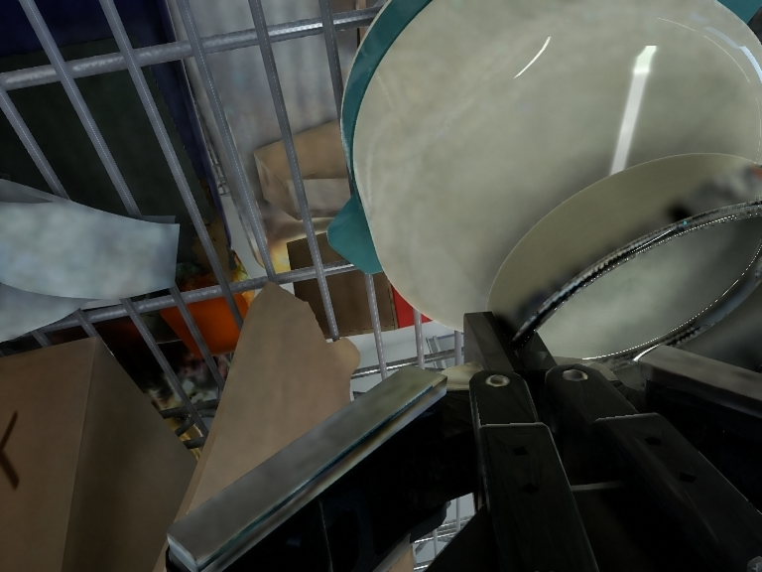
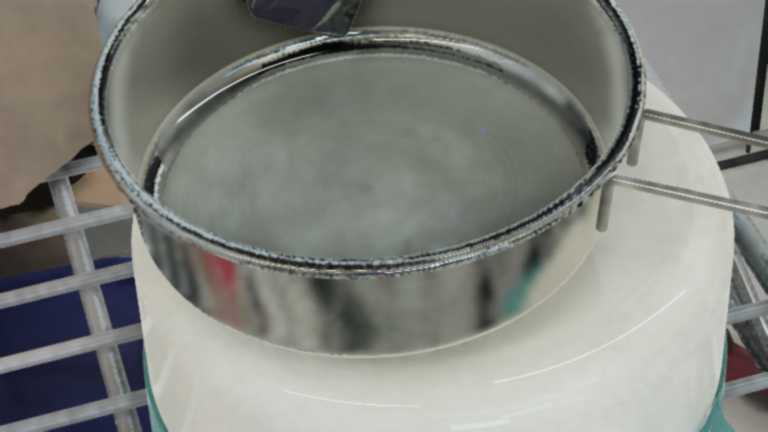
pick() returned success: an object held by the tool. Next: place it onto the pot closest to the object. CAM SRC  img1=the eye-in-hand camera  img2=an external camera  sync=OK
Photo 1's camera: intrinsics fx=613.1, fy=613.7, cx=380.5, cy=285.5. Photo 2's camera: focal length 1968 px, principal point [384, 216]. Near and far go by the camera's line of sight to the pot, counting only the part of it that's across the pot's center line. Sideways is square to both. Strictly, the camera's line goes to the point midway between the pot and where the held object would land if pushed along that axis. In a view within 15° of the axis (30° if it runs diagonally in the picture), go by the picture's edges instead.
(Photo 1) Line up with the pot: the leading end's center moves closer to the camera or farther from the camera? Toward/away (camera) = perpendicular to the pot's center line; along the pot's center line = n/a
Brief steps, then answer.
Photo 1: leading end at [627, 274], pot at [583, 222]
Photo 2: leading end at [373, 192], pot at [424, 184]
Let g be the gap along the axis, d the offset away from photo 1's camera, and s the offset to the right in photo 1
s ≈ 2.6 mm
In photo 1 it looks 19.8 mm out along the axis: 0.76 g + 0.65 d - 0.01 s = 19.8
In photo 2 it looks -1.2 mm out along the axis: 0.73 g - 0.5 d - 0.46 s = -1.2
Solving: g = 11.6 mm, d = 16.9 mm
Answer: closer
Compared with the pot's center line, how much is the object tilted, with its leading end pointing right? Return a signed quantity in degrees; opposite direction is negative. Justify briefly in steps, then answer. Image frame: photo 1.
Leading end at [627, 274]
20 mm back along its center line: [661, 326]
If it were straight, that would be at [661, 326]
The difference has a component of 0.3 px left
At about 3.91 px/mm, that's 0.3 / 3.91 = 0.1 mm
Its rear end leans asin(0.1 / 20) = 0° that way
Answer: 0
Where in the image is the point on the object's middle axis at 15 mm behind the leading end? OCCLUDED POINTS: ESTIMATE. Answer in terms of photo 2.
[369, 132]
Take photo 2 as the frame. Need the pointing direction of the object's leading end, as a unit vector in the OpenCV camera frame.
[0.04, 0.72, 0.69]
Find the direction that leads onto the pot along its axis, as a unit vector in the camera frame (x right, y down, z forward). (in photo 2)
[0.04, 0.72, 0.69]
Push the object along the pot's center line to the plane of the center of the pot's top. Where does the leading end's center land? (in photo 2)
[376, 236]
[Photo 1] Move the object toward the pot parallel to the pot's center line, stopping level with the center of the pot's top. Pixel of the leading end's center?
[610, 247]
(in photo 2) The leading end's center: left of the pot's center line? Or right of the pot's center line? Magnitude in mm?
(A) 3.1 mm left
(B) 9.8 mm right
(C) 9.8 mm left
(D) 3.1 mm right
C
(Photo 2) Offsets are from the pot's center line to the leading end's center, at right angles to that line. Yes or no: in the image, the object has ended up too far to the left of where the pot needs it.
Yes
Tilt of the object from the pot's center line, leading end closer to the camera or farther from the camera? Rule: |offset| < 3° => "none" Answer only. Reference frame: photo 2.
none
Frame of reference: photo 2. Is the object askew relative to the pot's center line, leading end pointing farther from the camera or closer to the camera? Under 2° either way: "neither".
neither
